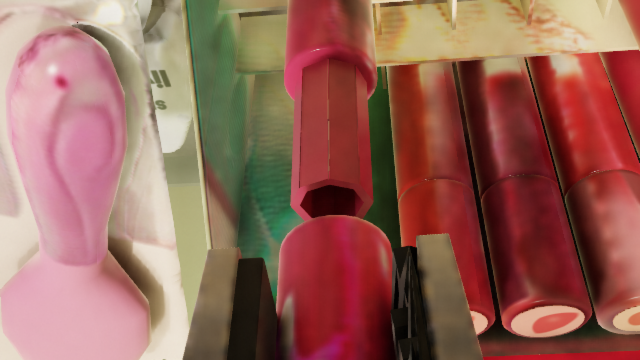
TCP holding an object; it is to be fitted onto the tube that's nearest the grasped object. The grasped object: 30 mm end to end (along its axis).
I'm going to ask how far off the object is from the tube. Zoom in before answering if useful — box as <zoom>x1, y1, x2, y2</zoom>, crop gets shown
<zoom>220, 70, 510, 360</zoom>
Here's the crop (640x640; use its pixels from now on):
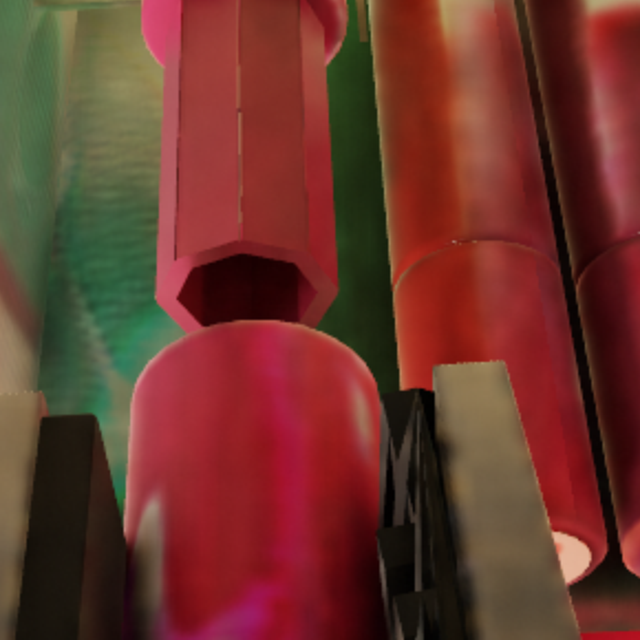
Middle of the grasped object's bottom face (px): [255, 404]
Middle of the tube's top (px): [246, 296]
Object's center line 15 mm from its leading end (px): [260, 586]
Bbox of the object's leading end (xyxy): [131, 315, 378, 484]
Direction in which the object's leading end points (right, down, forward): [0.00, -0.65, 0.76]
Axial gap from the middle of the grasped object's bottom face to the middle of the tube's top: 7.7 mm
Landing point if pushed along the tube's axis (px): [254, 312]
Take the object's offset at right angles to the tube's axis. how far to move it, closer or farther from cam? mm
closer, 2.1 mm
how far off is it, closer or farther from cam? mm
farther, 2.1 mm
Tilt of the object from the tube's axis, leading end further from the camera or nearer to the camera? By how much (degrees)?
Further, 12 deg
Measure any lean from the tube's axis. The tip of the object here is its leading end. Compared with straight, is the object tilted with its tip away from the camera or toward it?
It's tilted with its tip away from the camera.
